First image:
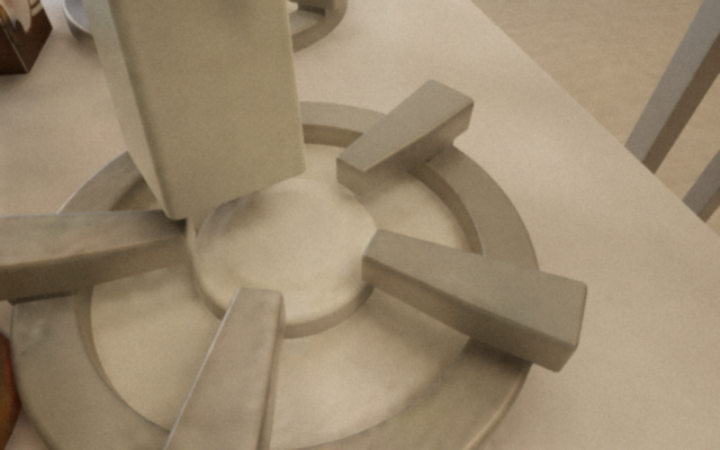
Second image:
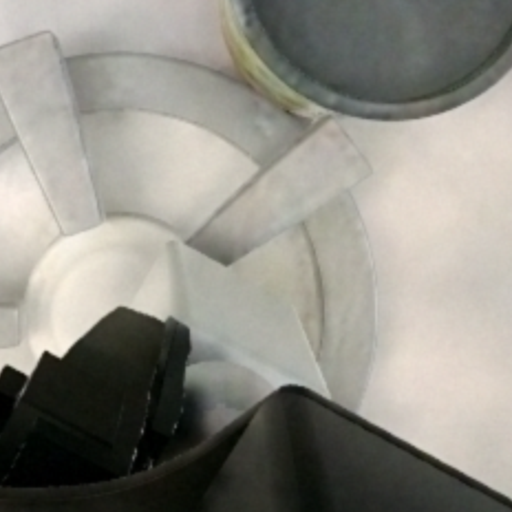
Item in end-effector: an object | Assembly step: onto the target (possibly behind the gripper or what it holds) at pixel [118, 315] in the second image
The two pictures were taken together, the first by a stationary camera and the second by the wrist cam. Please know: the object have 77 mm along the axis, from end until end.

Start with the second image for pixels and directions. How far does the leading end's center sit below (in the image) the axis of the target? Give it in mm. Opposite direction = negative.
1.1
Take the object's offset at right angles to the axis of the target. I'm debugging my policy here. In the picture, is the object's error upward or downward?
Downward
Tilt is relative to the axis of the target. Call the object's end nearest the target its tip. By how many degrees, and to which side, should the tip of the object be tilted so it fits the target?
1.6° to the right
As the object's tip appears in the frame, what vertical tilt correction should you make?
Tip tilted down
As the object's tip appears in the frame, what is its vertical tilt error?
Tip tilted up
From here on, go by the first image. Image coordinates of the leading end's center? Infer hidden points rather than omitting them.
(215, 158)
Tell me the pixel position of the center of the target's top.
(286, 232)
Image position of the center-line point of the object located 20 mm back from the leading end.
(199, 82)
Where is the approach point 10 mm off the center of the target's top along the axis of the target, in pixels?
(282, 205)
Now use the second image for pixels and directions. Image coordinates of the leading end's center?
(197, 334)
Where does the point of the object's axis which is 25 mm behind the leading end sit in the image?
(204, 372)
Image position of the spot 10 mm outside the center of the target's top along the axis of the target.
(115, 324)
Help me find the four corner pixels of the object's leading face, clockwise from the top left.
(169, 235), (298, 305), (225, 432), (96, 364)
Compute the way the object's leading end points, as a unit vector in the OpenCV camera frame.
[-0.05, -0.06, 1.00]
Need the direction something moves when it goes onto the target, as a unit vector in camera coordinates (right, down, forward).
[-0.02, 0.01, 1.00]
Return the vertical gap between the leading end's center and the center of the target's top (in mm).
16.2
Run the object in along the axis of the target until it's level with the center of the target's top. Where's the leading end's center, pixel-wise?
(196, 320)
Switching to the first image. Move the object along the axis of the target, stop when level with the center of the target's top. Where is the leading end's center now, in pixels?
(227, 205)
